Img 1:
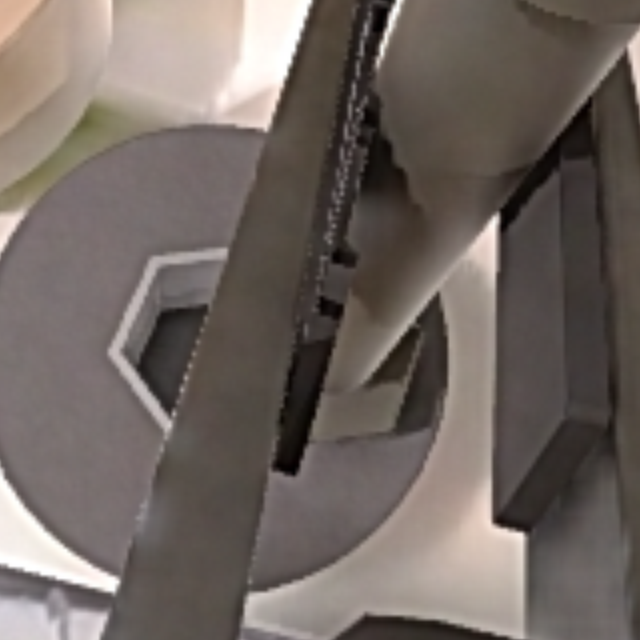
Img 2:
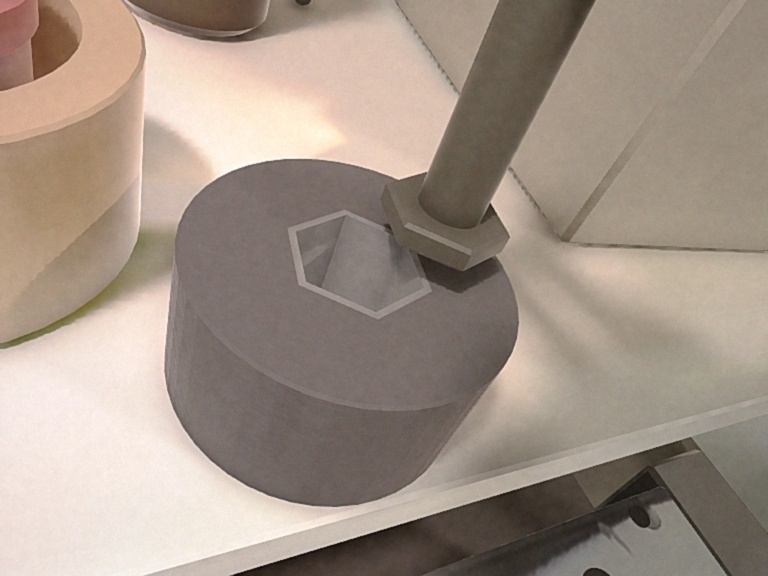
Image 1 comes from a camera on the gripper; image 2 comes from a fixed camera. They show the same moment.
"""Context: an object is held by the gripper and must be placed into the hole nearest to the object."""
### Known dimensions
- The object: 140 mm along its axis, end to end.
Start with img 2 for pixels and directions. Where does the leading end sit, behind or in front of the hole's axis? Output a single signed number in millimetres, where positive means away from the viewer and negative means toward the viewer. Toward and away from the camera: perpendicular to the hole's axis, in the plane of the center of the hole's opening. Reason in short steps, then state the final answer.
Img 2: leading end at [439, 228], hole at [359, 259]
Img 1: leading end at [324, 354], hole at [215, 339]
Let g be the gap along the axis, d the offset away from img 2's camera, and s the offset to the right in img 2
s ≈ 15.5 mm
In img 2 it looks 14.8 mm out along the axis: 0.77 g + 0.63 d - 0.04 s = 14.8
In img 1 it looks 19.5 mm across the axis (right is positive): 0.7 d + 0.71 s = 19.5
Solving: g = 10.1 mm, d = 12.1 mm
=> 12.1

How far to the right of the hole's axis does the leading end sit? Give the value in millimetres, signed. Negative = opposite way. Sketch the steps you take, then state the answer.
Leading end at [439, 228], hole at [359, 259]
Gap along the axis ≈ 10.1 mm
Pushed straight in, it lands at [425, 257]
Its miss has a component of 59.3 px to the right
Scale that way ≈ 3.82 px/mm
Offset = 59.3 / 3.82 = 15.5 mm
=> 15.5
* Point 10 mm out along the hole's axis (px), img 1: [217, 326]
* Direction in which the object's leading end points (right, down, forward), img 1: [-0.08, 0.42, 0.91]
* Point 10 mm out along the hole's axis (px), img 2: [371, 229]
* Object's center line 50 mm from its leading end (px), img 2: [530, 39]
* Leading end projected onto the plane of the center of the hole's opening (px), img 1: [317, 365]

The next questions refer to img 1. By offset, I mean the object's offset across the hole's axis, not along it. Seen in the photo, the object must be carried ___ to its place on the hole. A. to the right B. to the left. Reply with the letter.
B

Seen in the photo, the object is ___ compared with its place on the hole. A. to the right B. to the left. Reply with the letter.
A

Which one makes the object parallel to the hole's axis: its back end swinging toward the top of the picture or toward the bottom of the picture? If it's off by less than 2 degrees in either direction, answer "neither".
neither

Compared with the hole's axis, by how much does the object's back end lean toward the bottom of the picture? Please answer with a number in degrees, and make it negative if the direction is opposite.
-1
